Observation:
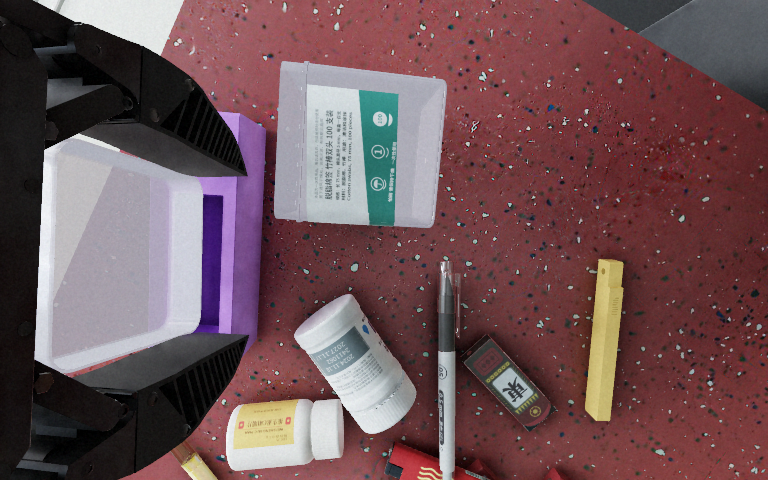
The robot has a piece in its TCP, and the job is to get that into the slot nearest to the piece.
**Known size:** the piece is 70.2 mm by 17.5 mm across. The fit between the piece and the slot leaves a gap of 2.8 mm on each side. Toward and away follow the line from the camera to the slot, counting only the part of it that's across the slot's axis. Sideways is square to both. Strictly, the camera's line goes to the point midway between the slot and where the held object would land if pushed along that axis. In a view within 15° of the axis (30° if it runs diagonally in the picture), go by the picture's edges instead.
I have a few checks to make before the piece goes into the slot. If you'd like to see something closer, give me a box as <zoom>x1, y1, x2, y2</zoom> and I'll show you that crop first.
<zoom>0, 50, 390, 440</zoom>
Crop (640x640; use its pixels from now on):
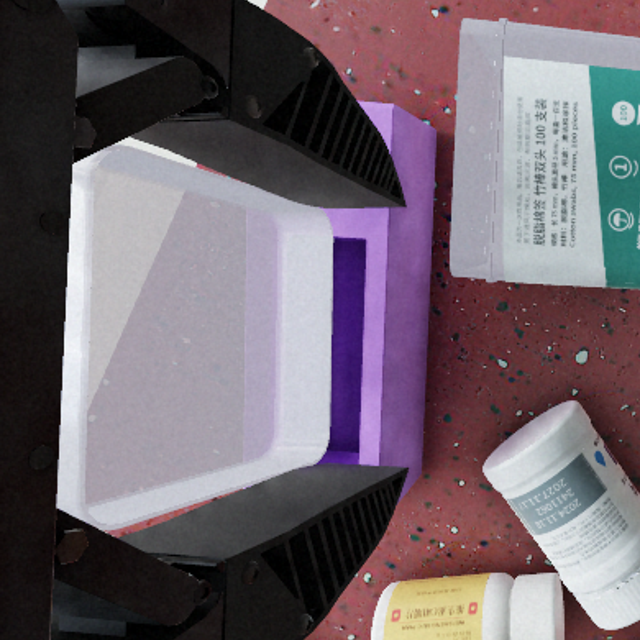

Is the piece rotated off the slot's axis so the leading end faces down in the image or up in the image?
down

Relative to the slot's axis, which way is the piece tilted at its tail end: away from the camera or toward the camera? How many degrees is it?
away, 5°

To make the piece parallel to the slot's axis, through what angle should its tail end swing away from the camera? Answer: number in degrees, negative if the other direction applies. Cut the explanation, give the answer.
-5

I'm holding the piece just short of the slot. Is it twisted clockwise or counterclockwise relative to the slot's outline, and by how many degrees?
Counterclockwise, 5 degrees.

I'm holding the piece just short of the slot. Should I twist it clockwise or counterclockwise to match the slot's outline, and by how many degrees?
Clockwise, 5 degrees.

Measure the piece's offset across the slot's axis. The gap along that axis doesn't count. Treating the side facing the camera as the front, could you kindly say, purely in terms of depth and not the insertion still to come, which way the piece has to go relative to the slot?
Toward the back

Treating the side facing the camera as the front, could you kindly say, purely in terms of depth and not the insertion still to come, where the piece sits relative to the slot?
In front of it

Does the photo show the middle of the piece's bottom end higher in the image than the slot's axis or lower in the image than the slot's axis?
higher

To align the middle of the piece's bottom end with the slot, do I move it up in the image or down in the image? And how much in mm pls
down, 9 mm

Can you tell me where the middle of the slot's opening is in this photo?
[323, 360]

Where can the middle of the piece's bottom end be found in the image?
[304, 335]

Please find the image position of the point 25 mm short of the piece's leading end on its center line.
[240, 335]

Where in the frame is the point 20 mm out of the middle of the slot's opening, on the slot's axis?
[291, 374]

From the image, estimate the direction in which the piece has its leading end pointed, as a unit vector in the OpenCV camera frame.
[0.13, 0.04, 0.99]

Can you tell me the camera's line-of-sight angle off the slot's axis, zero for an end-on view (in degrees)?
26°

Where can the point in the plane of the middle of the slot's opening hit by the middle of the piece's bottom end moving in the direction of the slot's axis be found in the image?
[322, 329]
